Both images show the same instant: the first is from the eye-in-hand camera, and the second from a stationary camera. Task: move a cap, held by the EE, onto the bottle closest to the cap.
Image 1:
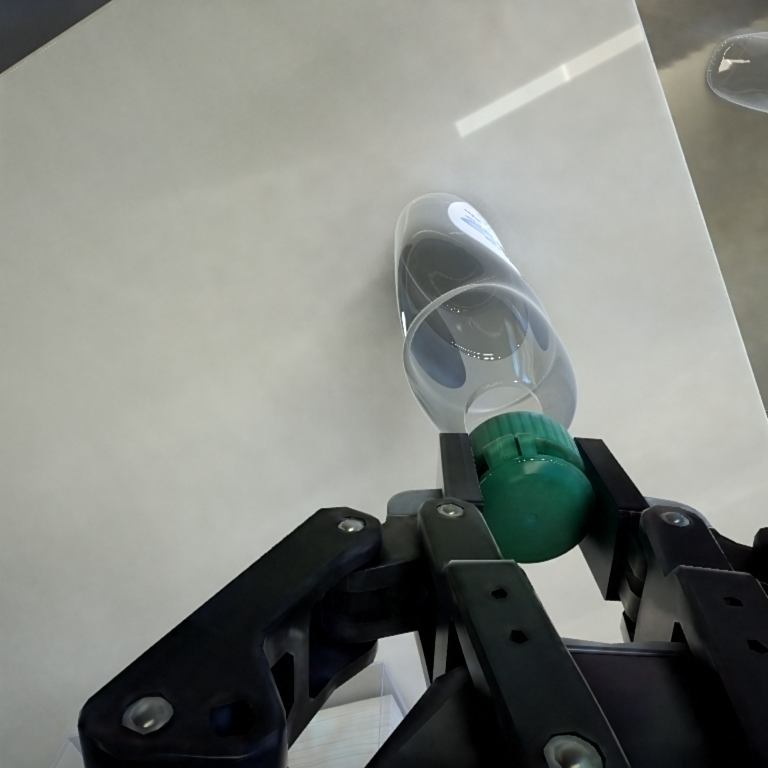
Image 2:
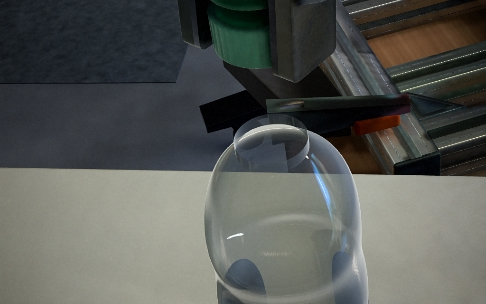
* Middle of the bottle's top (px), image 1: (502, 415)
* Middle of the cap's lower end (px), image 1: (516, 463)
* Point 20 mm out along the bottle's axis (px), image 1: (512, 448)
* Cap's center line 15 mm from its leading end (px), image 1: (527, 499)
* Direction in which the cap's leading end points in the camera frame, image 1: [0.02, -0.42, 0.91]
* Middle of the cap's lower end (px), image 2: (263, 37)
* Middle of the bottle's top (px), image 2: (272, 148)
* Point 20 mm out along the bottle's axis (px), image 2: (264, 98)
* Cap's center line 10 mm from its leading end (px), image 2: (259, 8)
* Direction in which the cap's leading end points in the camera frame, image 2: [0.14, 0.73, 0.67]
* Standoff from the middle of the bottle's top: 37.8 mm
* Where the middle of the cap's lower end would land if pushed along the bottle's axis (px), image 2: (277, 134)
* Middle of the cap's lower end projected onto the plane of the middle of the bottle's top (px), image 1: (496, 397)

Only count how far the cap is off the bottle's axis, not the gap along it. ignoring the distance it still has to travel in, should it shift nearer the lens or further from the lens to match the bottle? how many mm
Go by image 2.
nearer the lens, 5.9 mm

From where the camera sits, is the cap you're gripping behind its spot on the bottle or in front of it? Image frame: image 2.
Behind

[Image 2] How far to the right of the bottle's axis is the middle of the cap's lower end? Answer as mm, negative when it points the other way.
+2.2

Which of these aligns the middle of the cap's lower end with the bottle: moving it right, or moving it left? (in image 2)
Left

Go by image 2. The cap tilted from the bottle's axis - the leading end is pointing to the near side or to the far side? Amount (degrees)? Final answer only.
0.3 deg to the far side
